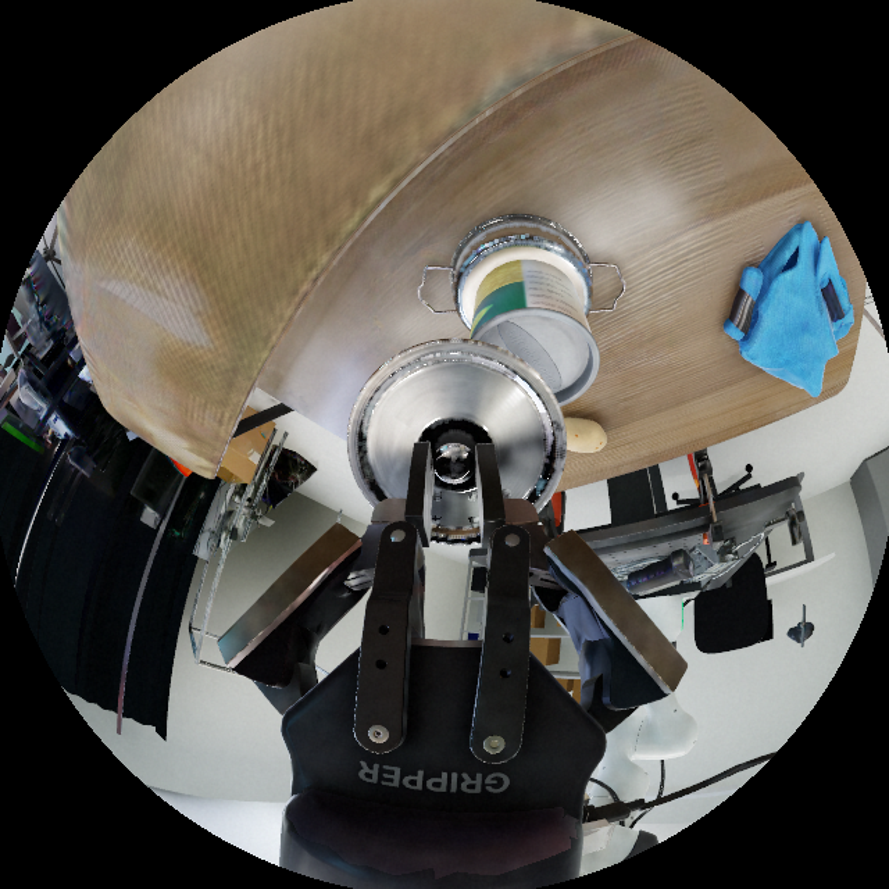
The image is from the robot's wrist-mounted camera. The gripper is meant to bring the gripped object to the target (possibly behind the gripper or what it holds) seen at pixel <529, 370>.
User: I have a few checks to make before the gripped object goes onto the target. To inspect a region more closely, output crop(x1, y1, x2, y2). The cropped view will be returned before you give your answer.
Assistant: crop(260, 230, 620, 590)
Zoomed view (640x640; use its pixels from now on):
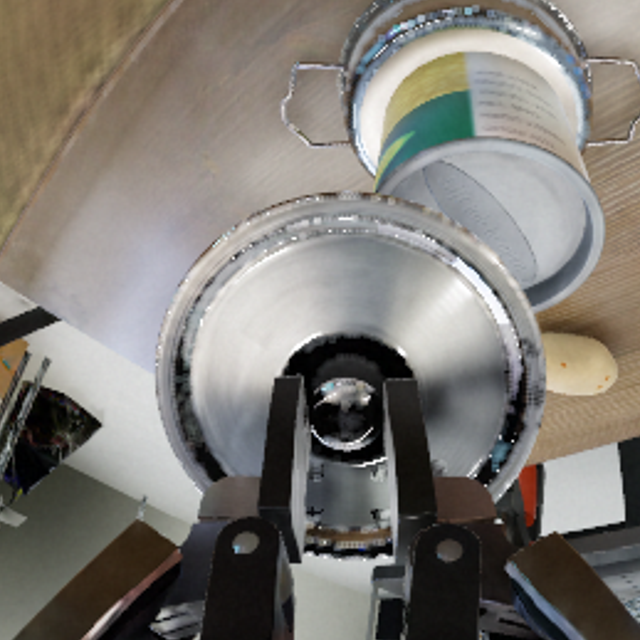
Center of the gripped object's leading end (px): (348, 395)
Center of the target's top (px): (479, 249)
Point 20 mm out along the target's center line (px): (482, 304)
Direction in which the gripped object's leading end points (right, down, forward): [0.08, -0.35, 0.93]
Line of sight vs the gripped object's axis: 22°
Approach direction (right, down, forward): [0.14, -0.83, 0.54]
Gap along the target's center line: 41 mm
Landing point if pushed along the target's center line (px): (365, 276)
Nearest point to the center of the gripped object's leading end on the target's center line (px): (484, 373)
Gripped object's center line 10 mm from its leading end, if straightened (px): (343, 430)
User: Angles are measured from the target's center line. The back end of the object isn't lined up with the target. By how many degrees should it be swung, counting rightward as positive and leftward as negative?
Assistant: -5°
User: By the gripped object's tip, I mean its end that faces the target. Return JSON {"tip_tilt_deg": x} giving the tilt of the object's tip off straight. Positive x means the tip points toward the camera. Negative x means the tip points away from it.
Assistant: {"tip_tilt_deg": -36}
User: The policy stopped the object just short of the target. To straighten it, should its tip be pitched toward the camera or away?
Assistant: Its tip should be pitched toward the camera.
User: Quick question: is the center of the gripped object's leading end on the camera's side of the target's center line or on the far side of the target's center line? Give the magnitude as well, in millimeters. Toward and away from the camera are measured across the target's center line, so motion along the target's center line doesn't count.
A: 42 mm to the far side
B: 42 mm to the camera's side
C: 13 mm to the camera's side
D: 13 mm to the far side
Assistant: D
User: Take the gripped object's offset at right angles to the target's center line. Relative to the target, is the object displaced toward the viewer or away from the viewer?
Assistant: Away from the viewer
